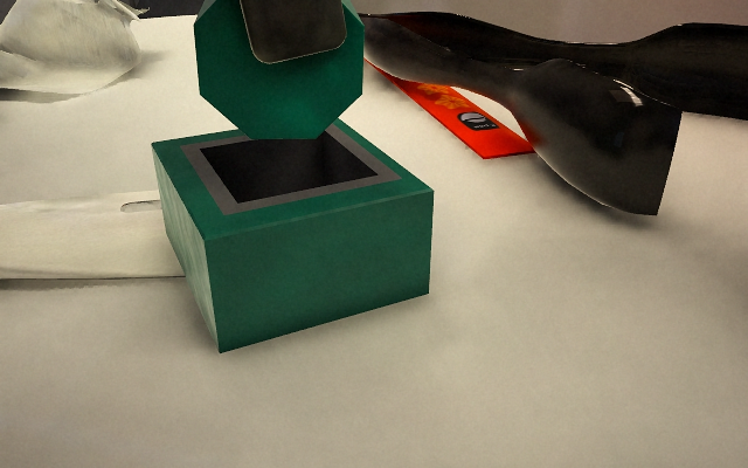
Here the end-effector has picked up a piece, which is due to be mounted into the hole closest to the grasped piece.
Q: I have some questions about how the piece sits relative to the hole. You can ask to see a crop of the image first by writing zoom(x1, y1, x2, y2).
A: zoom(110, 0, 470, 360)
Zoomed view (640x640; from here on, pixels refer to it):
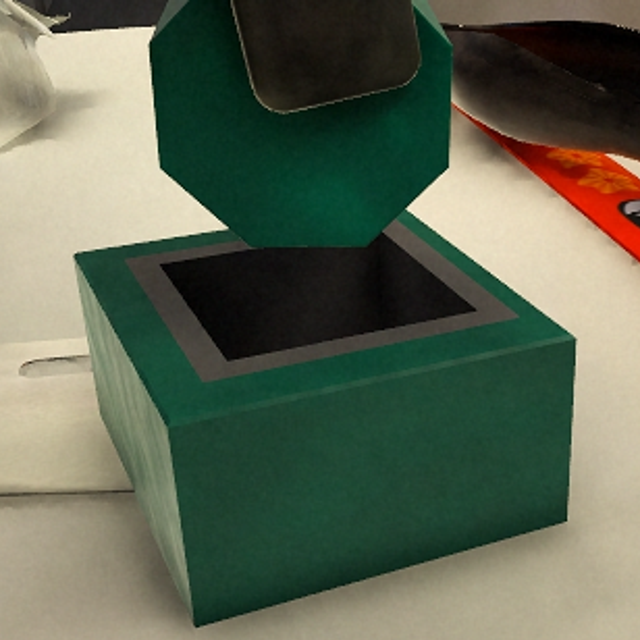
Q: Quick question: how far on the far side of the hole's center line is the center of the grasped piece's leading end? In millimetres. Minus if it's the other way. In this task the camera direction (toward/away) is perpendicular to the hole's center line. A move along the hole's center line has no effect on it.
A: -0.5
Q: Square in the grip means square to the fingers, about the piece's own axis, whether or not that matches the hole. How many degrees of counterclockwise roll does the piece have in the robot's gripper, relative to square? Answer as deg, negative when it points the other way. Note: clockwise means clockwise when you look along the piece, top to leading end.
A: -7
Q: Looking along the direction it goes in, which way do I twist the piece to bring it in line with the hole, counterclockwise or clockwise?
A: Twist it 19° counterclockwise.
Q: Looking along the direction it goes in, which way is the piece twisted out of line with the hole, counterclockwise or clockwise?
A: It's twisted 19° clockwise out of line.
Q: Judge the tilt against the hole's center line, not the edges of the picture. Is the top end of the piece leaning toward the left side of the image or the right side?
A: Right side
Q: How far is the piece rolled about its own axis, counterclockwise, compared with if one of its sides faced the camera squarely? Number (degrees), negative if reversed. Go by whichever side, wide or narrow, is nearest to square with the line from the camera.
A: 0
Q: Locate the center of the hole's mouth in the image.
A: (311, 286)
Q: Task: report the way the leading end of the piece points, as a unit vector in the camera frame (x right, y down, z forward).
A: [-0.04, 0.87, 0.49]
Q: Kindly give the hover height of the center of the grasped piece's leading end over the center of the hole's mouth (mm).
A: 14.5 mm
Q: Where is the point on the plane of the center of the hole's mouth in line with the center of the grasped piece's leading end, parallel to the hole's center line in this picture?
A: (312, 287)
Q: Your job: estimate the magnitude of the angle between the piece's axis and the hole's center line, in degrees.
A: 2 deg
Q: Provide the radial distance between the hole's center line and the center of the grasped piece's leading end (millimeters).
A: 0.5 mm
